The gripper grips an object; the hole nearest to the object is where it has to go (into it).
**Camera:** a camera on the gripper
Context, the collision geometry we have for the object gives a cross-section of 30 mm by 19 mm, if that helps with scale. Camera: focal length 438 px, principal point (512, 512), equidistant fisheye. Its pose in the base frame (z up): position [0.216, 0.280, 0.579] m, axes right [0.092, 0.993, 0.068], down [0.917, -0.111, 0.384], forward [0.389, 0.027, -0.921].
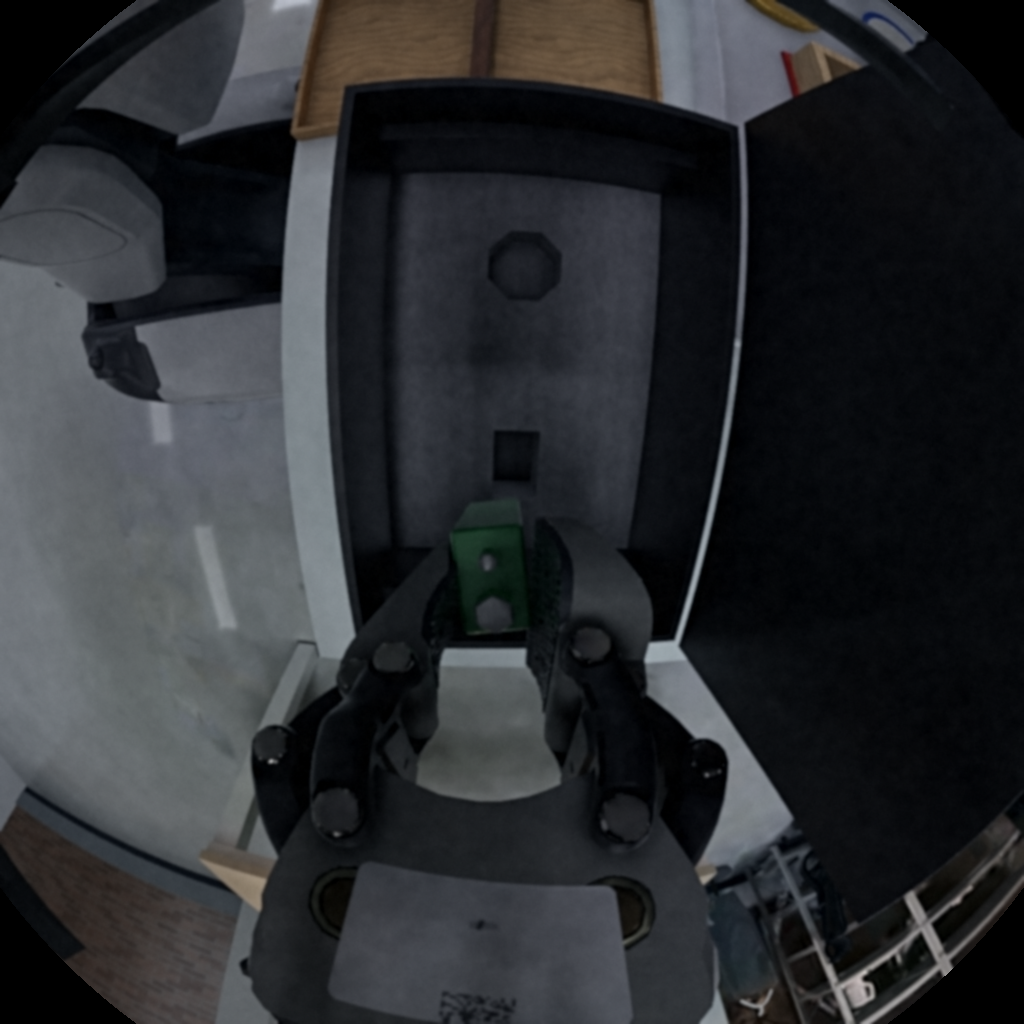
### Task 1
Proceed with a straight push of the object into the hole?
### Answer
Not yet. Tilt the object's back end 14° away from the camera, pivoting on its leading end. Roll it 8° clockwise, as seen from its back end. Shift the object 12.5 mm right and 14.1 mm toward the camera. Then push it straight in.
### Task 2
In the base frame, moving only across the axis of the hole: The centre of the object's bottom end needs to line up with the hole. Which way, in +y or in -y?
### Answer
+y
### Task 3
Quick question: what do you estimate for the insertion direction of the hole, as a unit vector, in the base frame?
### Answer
[0.00, 0.00, -1.00]
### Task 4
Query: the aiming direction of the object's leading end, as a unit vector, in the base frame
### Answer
[0.23, 0.04, -0.97]
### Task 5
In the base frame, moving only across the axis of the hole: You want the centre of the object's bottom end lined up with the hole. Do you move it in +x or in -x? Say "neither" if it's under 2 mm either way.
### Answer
-x
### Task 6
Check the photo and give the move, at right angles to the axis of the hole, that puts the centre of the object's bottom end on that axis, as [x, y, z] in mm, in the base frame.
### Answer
[-14.7, 11.7, 0.0]
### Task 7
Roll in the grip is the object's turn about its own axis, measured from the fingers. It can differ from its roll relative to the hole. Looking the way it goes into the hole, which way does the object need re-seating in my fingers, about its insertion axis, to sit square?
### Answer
Clockwise
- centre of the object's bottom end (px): (497, 539)
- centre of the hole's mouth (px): (515, 464)
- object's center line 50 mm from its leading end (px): (492, 582)
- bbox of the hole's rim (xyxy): [491, 429, 540, 497]
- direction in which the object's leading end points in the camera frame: [-0.01, -0.16, 0.99]
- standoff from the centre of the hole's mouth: 45.4 mm
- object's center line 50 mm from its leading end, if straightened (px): (504, 619)
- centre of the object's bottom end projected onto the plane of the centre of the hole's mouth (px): (493, 497)
